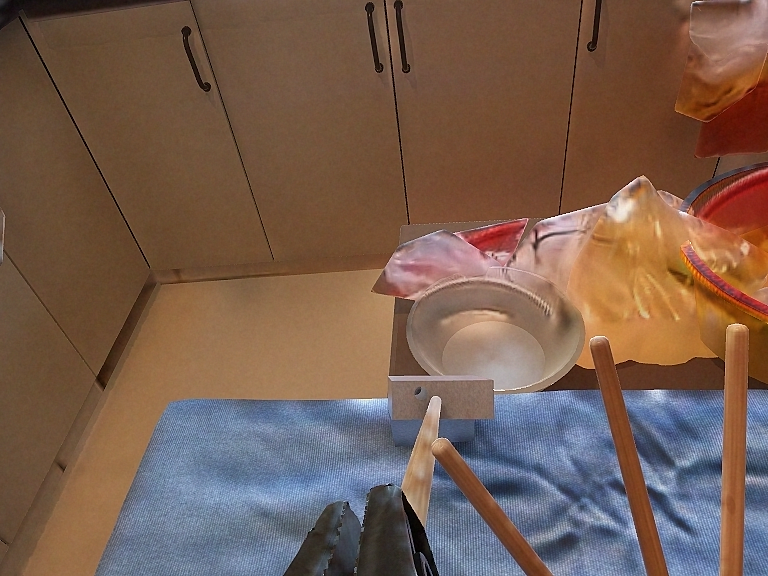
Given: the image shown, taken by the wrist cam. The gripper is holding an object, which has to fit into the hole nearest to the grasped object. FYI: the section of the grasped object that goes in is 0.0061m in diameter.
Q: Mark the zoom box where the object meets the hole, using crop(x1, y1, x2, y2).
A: crop(400, 370, 500, 470)
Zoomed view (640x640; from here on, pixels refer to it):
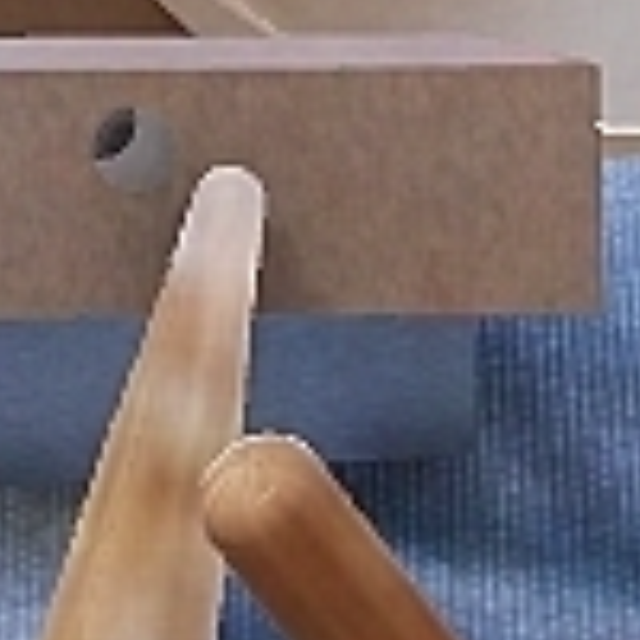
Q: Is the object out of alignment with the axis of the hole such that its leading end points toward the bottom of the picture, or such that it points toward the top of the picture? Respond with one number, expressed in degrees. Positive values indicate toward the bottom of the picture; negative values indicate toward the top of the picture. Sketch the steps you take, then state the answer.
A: Leading end at [229, 199]
50 mm back along its center line: [203, 313]
If it were straight, that would be at [314, 260]
The difference has a component of 54.1 px toward the bottom of the picture
At about 14.99 px/mm, that's 54.1 / 14.99 = 3.6 mm
Its tail end leans asin(3.6 / 50) = 4° that way, so its leading end points toward the top of the picture
Final answer: -4
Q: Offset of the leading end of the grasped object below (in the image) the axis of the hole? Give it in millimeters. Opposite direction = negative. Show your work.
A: Leading end at [229, 199], hole at [134, 148]
Gap along the axis ≈ 4.4 mm
Pushed straight in, it lands at [223, 195]
Its miss has a component of 46.6 px toward the bottom of the picture
Scale that way ≈ 12.35 px/mm
Offset = 46.6 / 12.35 = 3.8 mm
Final answer: 3.8
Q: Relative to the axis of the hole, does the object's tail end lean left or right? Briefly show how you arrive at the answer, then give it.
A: Leading end at [229, 199]
50 mm back along its center line: [203, 313]
If it were straight, that would be at [314, 260]
The difference has a component of 110.4 px left
At about 14.69 px/mm, that's 110.4 / 14.69 = 7.5 mm
Its tail end leans asin(7.5 / 50) = 9° that way, so its leading end points right
Final answer: Left
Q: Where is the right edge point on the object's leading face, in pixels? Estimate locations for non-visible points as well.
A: [265, 200]
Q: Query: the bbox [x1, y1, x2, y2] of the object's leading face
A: [194, 164, 264, 234]
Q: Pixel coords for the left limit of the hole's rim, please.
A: [92, 148]
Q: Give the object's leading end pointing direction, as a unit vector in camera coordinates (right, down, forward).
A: [0.12, 0.03, 0.99]
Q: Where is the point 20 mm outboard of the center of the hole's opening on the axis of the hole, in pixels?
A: [157, 166]
